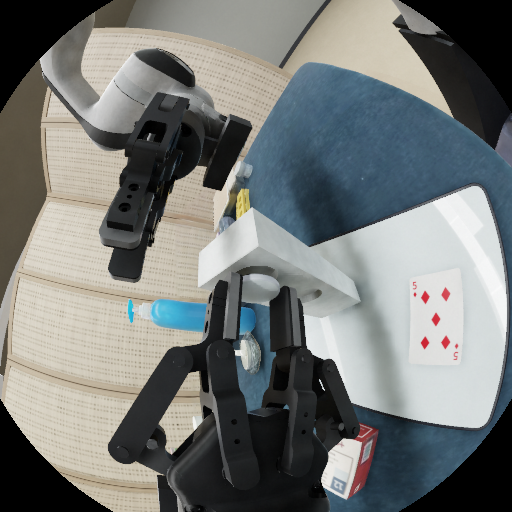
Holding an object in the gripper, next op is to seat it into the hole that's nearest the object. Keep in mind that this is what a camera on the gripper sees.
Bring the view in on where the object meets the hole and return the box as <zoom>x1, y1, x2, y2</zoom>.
<zoom>210, 240, 310, 340</zoom>
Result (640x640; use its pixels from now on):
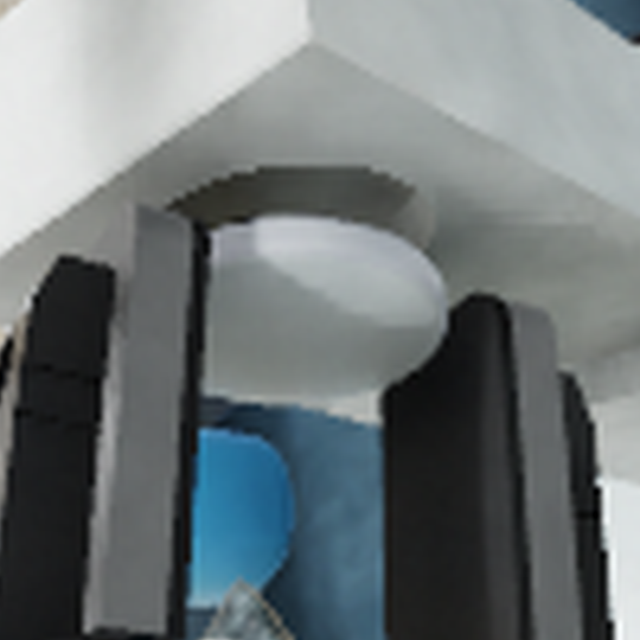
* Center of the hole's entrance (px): [285, 246]
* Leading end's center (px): [289, 267]
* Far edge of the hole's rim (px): [294, 310]
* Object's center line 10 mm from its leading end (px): [292, 357]
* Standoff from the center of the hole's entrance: 3.3 mm
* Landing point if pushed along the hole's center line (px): [285, 238]
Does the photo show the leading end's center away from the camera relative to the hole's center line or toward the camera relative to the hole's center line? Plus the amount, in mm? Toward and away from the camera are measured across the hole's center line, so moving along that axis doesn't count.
Toward, 1.6 mm
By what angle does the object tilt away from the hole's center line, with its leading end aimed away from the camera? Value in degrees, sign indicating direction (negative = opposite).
5
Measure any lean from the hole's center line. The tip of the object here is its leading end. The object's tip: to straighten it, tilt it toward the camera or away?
Toward, by 5°.
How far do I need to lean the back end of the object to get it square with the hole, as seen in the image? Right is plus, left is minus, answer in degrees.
5°
